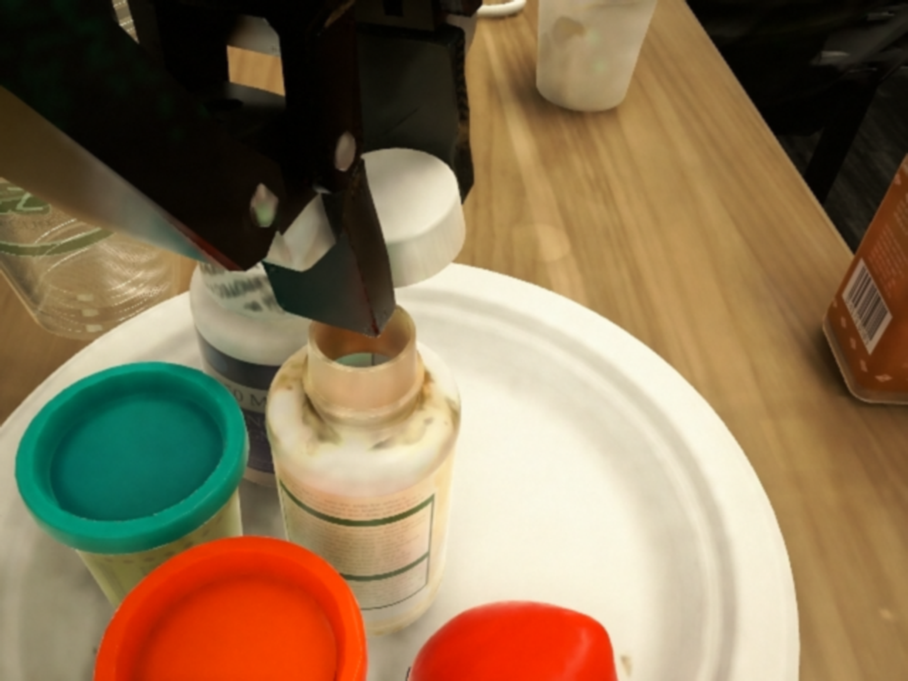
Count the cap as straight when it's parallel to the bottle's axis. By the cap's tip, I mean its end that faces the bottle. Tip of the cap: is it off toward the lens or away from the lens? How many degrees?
Away from the lens, 4°

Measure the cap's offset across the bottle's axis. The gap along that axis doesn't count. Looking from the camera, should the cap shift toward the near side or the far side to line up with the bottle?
Near side

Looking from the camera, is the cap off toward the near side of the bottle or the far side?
Far side

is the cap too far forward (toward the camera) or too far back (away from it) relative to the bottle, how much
too far back, 7.4 mm

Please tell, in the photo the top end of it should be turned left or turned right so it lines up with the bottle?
right

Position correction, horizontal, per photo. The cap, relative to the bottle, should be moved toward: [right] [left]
Left

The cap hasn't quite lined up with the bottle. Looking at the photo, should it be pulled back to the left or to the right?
It should be pulled back to the left.

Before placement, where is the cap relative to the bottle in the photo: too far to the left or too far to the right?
It's too far to the right.
